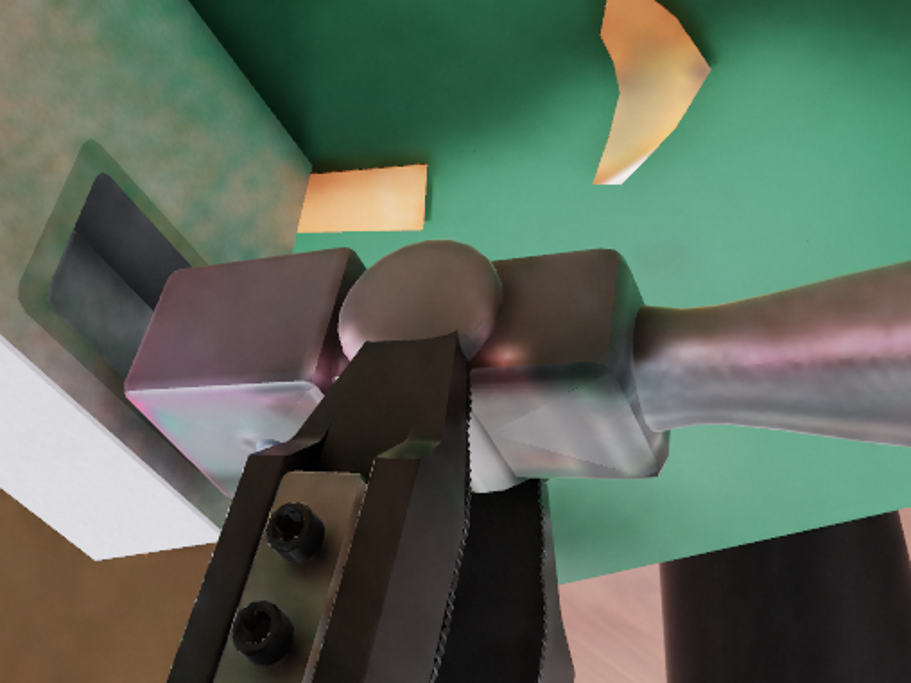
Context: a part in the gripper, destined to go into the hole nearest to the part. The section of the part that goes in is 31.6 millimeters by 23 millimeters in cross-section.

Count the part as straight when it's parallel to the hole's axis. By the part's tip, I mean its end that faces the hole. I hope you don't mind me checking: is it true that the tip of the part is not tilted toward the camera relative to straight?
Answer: Yes
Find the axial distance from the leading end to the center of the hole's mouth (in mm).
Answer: 5.6
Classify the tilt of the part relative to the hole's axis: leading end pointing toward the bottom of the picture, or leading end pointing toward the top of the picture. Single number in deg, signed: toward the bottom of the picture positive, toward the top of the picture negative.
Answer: -9
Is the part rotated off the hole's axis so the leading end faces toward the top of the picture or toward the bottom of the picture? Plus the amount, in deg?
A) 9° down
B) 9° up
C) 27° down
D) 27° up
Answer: B
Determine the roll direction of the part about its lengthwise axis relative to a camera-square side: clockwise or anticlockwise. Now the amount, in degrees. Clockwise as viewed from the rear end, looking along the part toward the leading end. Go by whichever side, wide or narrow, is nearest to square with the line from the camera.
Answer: 36° clockwise
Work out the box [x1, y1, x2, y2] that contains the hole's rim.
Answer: [42, 166, 232, 446]
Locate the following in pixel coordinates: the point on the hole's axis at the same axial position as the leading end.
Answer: (175, 298)
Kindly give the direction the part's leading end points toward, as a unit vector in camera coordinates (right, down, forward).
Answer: [-0.83, 0.10, 0.55]
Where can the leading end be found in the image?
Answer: (197, 387)
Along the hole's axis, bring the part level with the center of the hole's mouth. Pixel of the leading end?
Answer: (169, 394)
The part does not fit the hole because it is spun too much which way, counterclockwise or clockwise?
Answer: counterclockwise
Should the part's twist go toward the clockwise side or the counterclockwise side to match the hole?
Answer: clockwise
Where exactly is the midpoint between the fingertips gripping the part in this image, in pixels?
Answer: (481, 332)
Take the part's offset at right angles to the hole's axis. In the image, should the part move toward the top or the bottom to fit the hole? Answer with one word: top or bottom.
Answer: top
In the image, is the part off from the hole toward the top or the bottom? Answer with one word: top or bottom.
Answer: bottom
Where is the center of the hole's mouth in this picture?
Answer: (148, 306)
